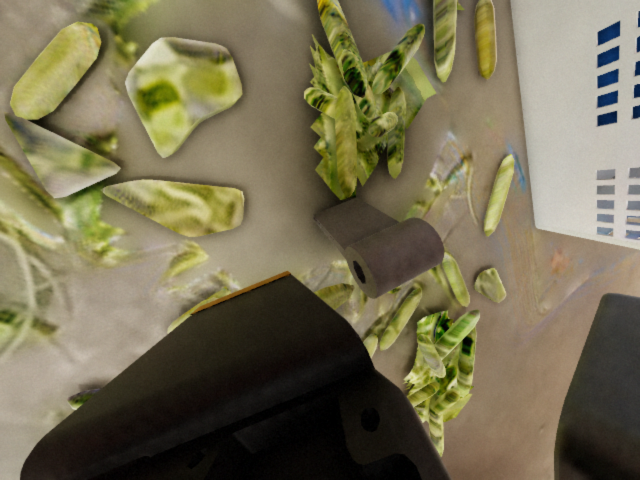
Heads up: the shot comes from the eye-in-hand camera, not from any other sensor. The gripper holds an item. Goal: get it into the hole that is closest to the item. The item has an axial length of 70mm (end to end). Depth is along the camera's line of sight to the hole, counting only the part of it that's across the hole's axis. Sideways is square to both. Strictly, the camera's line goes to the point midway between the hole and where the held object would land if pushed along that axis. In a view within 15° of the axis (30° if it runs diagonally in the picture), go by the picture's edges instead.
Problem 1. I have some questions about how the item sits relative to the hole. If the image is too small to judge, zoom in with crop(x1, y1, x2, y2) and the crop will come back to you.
crop(290, 220, 390, 320)
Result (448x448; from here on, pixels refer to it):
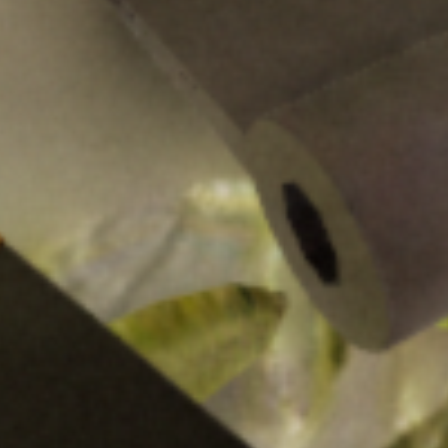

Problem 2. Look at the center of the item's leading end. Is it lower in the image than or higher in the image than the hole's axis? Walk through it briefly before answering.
Leading end at (286, 298), hole at (310, 234)
Gap along the axis ≈ 6.2 mm
Pushed straight in, it lands at (331, 276)
Its miss has a component of 46.5 px toward the bottom of the picture
Scale that way ≈ 8.66 px/mm
Offset = 46.5 / 8.66 = 5.4 mm
Answer: lower

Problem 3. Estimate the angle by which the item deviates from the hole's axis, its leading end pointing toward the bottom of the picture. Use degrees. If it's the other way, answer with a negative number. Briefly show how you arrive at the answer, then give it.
Leading end at (286, 298)
10 mm back along its center line: (210, 335)
If it were straight, that would be at (211, 336)
The difference has a component of 1.7 px toward the top of the picture
At about 9.01 px/mm, that's 1.7 / 9.01 = 0.2 mm
Its back end leans asin(0.2 / 10) = 1° that way, so its leading end points toward the bottom of the picture
Answer: 1
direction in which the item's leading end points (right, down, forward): [0.91, -0.40, 0.12]
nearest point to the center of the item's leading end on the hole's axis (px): (265, 256)
